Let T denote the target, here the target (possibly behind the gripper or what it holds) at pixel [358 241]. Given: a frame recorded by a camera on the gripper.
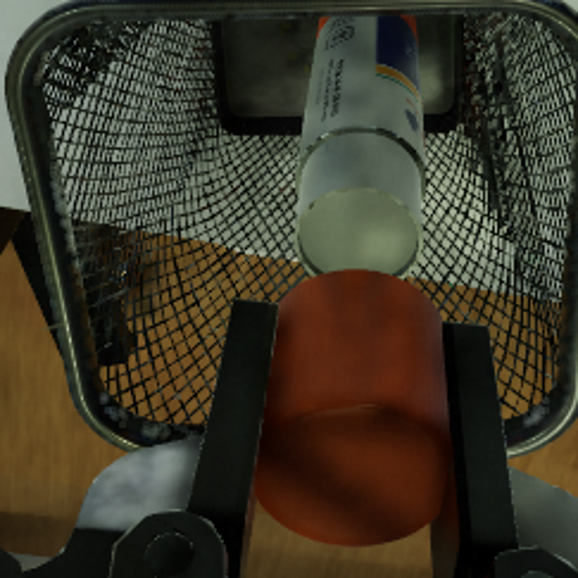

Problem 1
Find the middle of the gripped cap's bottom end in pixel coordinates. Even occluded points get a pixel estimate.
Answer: [356, 340]

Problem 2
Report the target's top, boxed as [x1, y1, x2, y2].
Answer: [294, 187, 422, 292]

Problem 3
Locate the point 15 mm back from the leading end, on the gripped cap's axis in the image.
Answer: [354, 417]

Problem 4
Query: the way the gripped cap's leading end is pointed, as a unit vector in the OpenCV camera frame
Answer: [0.02, -0.42, 0.91]

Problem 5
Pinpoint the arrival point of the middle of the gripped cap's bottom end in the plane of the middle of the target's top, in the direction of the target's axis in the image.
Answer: [361, 218]

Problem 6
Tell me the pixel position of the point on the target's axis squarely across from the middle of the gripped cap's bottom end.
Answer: [353, 365]

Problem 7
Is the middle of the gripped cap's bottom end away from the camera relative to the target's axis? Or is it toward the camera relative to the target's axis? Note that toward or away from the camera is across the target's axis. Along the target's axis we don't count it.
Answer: toward

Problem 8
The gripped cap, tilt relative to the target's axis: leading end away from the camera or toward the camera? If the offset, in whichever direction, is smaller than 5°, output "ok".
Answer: ok
